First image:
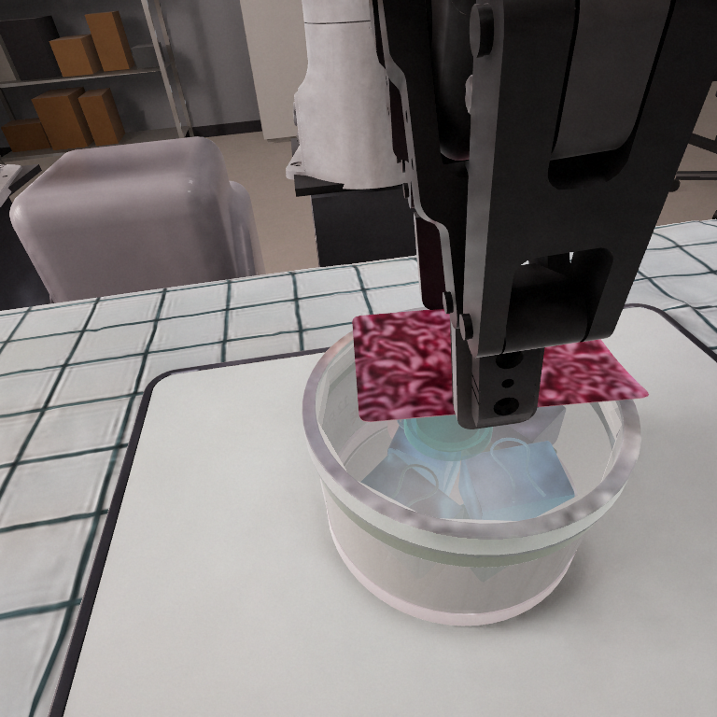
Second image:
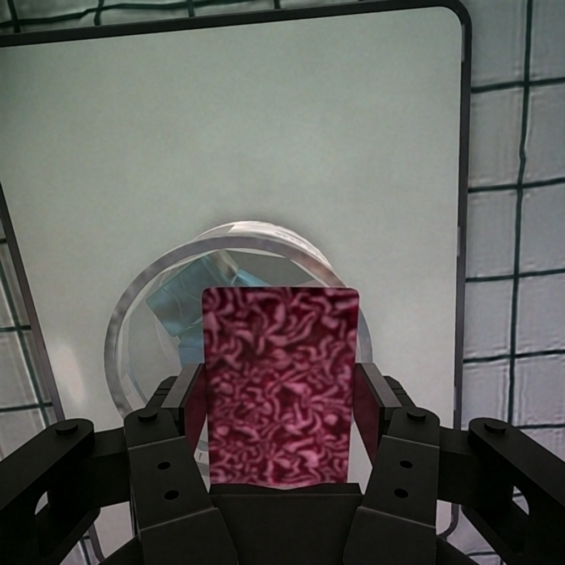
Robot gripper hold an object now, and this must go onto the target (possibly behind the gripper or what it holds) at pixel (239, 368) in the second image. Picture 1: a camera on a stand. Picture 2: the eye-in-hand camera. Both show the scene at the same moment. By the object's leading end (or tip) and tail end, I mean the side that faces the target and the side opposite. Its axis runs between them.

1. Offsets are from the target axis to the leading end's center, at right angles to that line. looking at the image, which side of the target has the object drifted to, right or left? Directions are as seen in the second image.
right
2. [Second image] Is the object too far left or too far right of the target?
right
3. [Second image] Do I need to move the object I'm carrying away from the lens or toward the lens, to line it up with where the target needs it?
I need to move it toward the lens.
